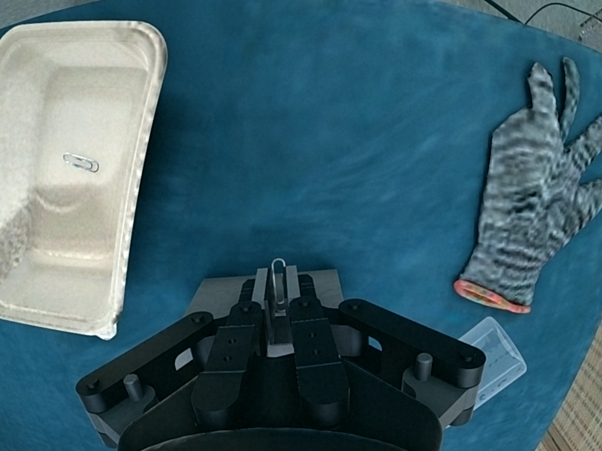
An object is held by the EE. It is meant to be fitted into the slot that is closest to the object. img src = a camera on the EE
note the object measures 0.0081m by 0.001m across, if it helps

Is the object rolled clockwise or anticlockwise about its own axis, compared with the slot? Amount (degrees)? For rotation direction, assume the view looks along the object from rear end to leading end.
Unclear from this view: probably between 9° clockwise and 21° anticlockwise. A closer look or another angle would help.
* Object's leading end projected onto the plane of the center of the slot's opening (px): (282, 313)
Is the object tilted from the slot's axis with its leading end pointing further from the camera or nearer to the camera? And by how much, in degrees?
Nearer, 1°
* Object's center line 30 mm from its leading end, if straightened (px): (276, 259)
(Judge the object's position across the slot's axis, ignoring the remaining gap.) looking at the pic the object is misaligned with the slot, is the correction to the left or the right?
to the left
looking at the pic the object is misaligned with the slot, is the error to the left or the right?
to the right
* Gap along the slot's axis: 1.1 mm
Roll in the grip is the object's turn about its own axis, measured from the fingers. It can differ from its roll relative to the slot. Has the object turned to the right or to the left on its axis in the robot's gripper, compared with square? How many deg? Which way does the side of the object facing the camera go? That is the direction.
Unclear from this view: somewhere between 9° right and 40° right. I'd look again from closer, or from another side.
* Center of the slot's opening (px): (279, 314)
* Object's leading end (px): (282, 312)
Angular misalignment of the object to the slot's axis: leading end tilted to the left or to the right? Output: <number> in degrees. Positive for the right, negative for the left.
-1
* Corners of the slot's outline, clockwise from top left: (270, 313), (289, 311), (289, 315), (269, 316)
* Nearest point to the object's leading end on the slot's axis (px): (279, 312)
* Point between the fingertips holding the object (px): (279, 291)
